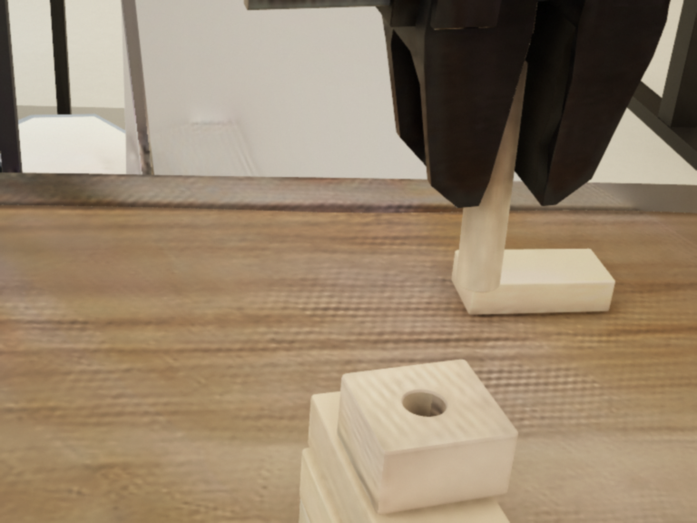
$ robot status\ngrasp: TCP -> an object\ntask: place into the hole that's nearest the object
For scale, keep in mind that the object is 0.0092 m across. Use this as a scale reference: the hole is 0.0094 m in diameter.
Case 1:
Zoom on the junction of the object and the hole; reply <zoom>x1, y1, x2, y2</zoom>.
<zoom>290, 130, 640, 480</zoom>
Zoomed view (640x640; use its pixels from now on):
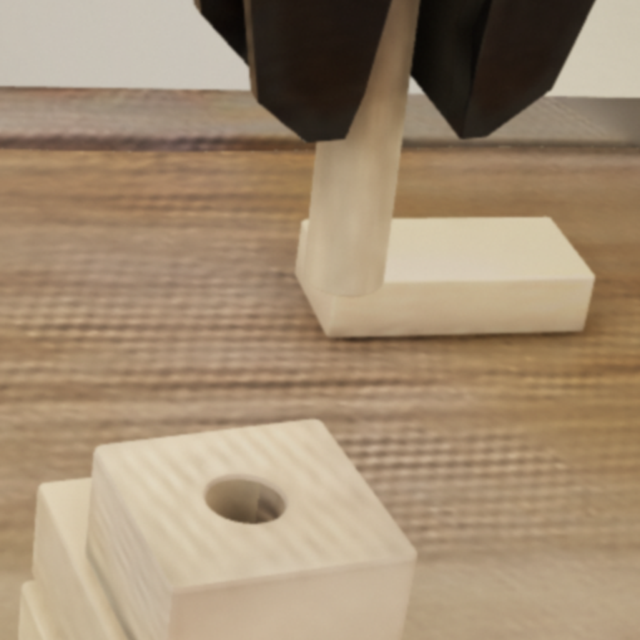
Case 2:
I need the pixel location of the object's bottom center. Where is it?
(343, 278)
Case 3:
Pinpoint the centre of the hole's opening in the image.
(245, 496)
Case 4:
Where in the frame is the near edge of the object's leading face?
(341, 298)
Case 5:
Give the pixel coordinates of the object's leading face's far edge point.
(345, 260)
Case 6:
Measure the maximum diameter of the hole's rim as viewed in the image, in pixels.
82 px
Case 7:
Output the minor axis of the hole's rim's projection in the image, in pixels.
47 px
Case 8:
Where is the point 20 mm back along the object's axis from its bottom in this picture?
(361, 119)
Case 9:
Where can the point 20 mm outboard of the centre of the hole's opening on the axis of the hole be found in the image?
(264, 351)
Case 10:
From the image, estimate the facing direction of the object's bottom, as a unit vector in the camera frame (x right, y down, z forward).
[-0.04, 0.89, 0.46]
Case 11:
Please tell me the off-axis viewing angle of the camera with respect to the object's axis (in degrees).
62°
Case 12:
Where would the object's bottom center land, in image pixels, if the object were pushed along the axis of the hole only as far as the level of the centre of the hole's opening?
(315, 468)
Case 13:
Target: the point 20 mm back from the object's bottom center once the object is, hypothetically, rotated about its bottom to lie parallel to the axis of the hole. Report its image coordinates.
(366, 119)
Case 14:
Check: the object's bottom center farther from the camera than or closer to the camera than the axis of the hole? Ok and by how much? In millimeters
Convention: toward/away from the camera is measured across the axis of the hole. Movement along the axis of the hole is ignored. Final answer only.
farther, 8.1 mm
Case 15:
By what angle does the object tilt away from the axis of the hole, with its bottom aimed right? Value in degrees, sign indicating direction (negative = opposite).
+2
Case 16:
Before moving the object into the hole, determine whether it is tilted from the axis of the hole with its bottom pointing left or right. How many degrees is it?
right, 2°
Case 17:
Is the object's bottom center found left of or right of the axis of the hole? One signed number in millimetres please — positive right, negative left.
+7.7
